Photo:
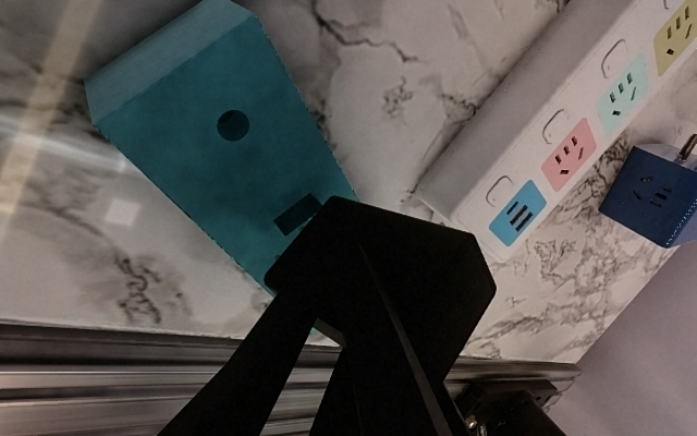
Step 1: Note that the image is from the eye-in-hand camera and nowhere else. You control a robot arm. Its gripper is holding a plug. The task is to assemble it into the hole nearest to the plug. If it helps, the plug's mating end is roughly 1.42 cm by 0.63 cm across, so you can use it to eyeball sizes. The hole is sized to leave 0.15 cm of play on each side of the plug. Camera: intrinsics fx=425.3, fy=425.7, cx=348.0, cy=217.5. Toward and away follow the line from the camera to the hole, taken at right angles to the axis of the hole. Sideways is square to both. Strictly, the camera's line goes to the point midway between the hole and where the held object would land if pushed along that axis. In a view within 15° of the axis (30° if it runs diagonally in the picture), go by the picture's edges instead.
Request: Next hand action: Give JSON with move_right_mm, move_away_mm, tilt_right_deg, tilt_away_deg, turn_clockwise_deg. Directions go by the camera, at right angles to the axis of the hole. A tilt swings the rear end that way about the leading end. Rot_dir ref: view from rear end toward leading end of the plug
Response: {"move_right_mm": 8.8, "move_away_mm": -1.6, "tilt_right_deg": -18, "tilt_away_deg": 8, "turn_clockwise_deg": 1}
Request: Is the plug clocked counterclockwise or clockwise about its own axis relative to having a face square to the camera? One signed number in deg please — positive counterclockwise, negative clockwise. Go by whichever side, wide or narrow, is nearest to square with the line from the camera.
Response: -19
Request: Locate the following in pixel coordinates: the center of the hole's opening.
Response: [298, 214]
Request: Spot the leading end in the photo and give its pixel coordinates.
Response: [290, 245]
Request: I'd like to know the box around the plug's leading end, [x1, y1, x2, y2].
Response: [272, 224, 307, 265]
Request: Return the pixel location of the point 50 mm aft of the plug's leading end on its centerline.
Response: [402, 296]
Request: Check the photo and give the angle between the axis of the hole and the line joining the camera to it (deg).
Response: 41 degrees
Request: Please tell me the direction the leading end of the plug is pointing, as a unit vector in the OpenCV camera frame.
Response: [-0.67, -0.22, 0.71]
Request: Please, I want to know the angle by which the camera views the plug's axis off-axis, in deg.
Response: 39 degrees
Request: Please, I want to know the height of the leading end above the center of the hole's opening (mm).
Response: 8.3 mm
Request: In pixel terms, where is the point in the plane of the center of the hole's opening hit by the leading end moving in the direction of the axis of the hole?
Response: [280, 231]
